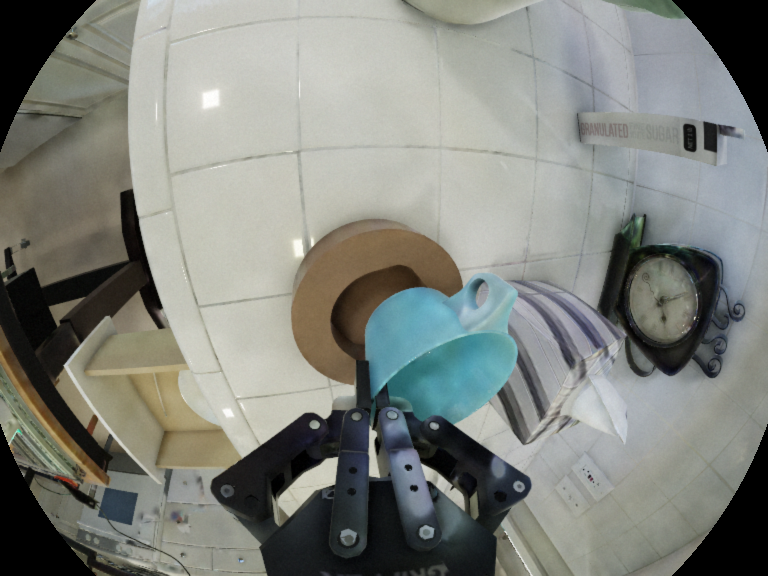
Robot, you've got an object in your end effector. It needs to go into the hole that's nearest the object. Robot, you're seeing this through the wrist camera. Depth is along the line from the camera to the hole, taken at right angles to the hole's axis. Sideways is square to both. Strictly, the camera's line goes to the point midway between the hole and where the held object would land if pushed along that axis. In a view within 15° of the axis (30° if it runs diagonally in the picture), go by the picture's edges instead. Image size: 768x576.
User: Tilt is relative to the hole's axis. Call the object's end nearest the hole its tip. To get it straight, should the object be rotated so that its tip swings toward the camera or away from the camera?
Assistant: Away from the camera
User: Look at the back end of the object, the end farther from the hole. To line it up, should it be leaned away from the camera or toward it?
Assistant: Toward it
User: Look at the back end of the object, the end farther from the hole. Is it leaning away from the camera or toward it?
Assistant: Away
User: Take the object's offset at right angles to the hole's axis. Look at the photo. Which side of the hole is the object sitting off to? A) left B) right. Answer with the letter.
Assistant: B
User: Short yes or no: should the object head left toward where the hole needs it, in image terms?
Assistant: Yes
